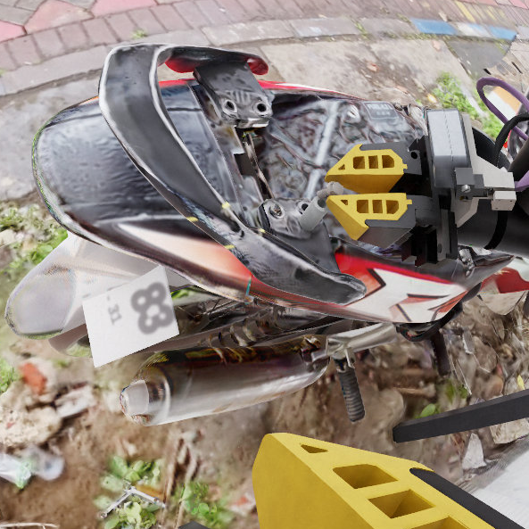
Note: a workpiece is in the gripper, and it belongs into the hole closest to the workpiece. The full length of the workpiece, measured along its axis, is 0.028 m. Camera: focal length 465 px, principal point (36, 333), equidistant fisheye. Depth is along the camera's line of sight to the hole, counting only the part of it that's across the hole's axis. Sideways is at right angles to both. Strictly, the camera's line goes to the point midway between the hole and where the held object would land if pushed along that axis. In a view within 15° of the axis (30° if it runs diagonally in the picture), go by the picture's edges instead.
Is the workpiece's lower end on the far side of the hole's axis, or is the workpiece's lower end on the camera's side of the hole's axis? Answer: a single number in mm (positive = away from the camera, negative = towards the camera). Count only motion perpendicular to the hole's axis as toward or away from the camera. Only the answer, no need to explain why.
4.4

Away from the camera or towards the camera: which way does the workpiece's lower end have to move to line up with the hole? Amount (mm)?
towards, 4.4 mm

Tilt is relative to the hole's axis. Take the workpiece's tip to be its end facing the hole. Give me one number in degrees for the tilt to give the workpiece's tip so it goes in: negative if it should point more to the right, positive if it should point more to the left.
-18°

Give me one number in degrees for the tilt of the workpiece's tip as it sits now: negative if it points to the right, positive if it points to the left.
+18°

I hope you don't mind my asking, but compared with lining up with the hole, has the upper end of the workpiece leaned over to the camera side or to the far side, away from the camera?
Camera side
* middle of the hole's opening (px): (321, 203)
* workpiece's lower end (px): (319, 194)
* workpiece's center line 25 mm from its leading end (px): (336, 188)
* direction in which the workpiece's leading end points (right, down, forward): [0.02, -0.08, 1.00]
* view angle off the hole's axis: 43 degrees
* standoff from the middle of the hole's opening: 1.9 mm
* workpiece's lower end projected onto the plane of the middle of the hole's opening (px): (318, 196)
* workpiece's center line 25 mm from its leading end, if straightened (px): (332, 177)
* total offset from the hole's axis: 7.1 mm
